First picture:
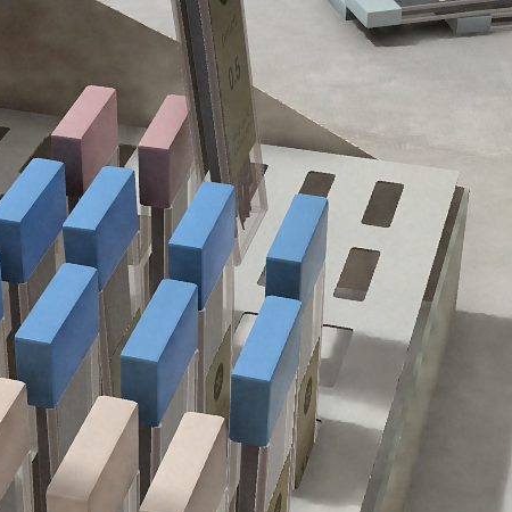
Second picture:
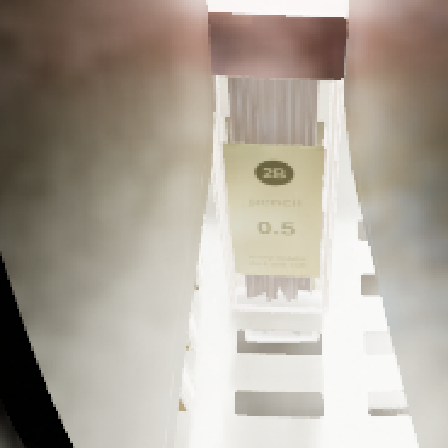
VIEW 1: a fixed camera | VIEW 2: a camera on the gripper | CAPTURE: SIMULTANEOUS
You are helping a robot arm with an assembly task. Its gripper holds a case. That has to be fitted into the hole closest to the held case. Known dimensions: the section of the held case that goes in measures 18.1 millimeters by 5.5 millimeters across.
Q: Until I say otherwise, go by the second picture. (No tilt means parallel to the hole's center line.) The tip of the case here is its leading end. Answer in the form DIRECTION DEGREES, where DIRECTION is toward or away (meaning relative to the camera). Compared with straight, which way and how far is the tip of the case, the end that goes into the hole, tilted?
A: toward 7
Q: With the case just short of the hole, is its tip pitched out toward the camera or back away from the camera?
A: Out toward the camera
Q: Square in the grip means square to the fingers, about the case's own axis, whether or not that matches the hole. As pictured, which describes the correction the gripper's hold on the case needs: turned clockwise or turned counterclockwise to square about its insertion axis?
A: It needs to be turned counterclockwise.
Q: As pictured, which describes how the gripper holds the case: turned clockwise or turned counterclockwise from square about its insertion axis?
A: It's held turned clockwise from square.
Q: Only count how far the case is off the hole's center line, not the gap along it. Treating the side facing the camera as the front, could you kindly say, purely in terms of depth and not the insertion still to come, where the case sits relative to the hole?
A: Behind it
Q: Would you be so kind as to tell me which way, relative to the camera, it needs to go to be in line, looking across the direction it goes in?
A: Toward the camera
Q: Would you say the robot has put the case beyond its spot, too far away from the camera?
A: Yes
